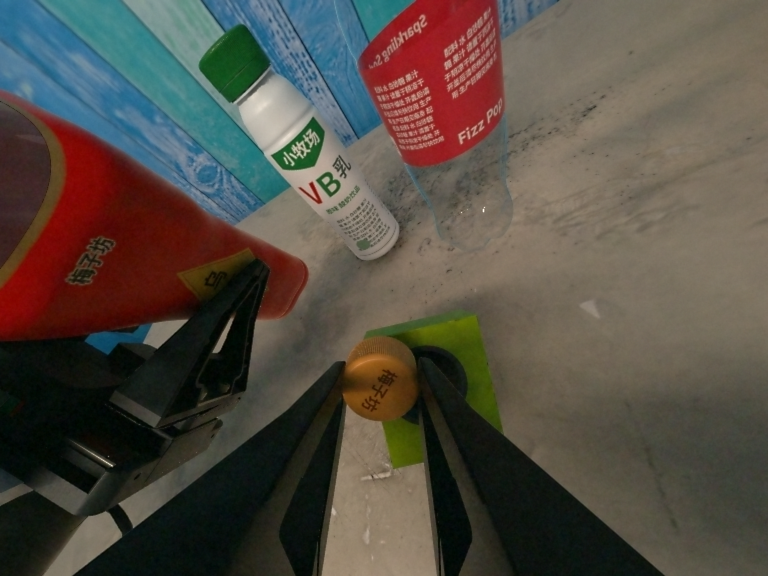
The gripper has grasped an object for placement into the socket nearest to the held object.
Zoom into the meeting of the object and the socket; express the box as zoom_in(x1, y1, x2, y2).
zoom_in(260, 260, 530, 530)
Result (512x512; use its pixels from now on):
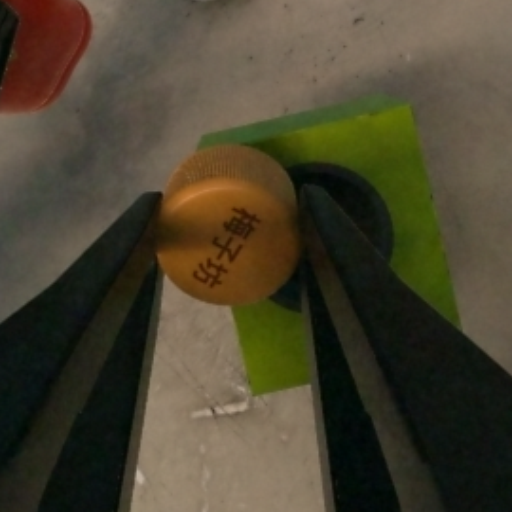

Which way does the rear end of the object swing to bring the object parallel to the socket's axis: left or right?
Right

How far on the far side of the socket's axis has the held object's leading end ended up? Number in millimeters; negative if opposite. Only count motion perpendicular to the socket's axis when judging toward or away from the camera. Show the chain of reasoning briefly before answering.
Leading end at (229, 203), socket at (316, 238)
Gap along the axis ≈ 7.7 mm
Pushed straight in, it lands at (230, 192)
Its miss has a component of 61.3 px to the near side
Scale that way ≈ 4.02 px/mm
Offset = 61.3 / 4.02 = 15.2 mm
Answer: -15.2

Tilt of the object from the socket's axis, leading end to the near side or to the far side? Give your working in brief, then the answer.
Leading end at (229, 203)
10 mm back along its center line: (228, 231)
If it were straight, that would be at (228, 221)
The difference has a component of 10.6 px to the far side
At about 4.79 px/mm, that's 10.6 / 4.79 = 2.2 mm
Its rear end leans asin(2.2 / 10) = 13° that way, so its leading end points to the near side
Answer: Near side

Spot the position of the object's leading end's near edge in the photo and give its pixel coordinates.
(216, 144)

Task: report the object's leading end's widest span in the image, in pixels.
131

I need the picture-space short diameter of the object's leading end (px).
115

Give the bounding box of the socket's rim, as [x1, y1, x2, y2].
[249, 172, 383, 304]

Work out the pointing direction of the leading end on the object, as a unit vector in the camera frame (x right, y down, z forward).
[0.02, -0.25, 0.97]

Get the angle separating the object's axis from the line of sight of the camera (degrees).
33

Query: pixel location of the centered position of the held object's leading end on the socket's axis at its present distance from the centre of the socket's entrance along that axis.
(322, 253)

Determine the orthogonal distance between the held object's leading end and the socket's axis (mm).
24.0
